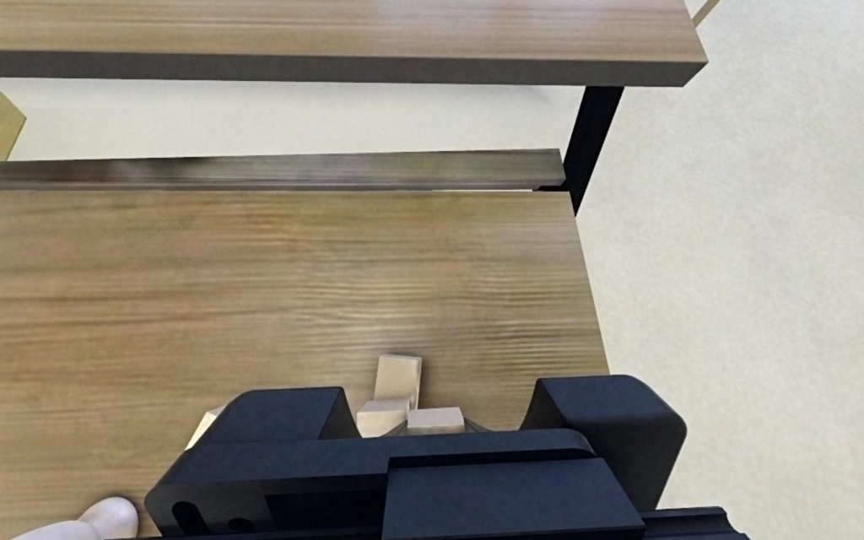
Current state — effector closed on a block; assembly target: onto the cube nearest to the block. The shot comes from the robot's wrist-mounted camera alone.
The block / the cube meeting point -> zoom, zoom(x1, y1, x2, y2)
zoom(300, 260, 580, 540)
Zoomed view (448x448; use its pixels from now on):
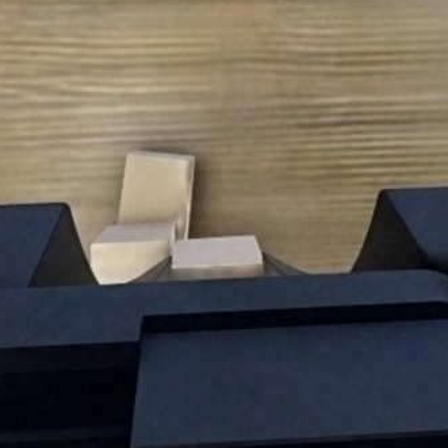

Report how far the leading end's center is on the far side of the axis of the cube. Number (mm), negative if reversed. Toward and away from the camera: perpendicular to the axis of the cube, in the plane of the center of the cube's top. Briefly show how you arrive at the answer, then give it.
Leading end at (217, 281), cube at (130, 286)
Gap along the axis ≈ 1.6 mm
Pushed straight on, it lands at (217, 280)
Its miss has a component of 19.2 px nearer to the camera
Scale that way ≈ 3.11 px/mm
Offset = 19.2 / 3.11 = 6.2 mm
Answer: -6.2

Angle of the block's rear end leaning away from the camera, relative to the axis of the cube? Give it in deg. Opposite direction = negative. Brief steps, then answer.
Leading end at (217, 281)
10 mm back along its center line: (218, 293)
If it were straight, that would be at (218, 292)
The difference has a component of 0.9 px further from the camera
At about 3.34 px/mm, that's 0.9 / 3.34 = 0.3 mm
Its rear end leans asin(0.3 / 10) = 2° that way, so its leading end points nearer to the camera
Answer: 2

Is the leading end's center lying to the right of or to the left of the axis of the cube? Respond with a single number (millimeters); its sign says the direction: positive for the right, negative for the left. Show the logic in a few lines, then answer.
Leading end at (217, 281), cube at (130, 286)
Gap along the axis ≈ 1.6 mm
Pushed straight on, it lands at (217, 280)
Its miss has a component of 84.6 px to the right
Scale that way ≈ 2.77 px/mm
Offset = 84.6 / 2.77 = 30.5 mm
Answer: 30.5

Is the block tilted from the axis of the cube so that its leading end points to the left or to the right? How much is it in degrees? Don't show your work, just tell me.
Right, 1°
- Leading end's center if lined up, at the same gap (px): (130, 287)
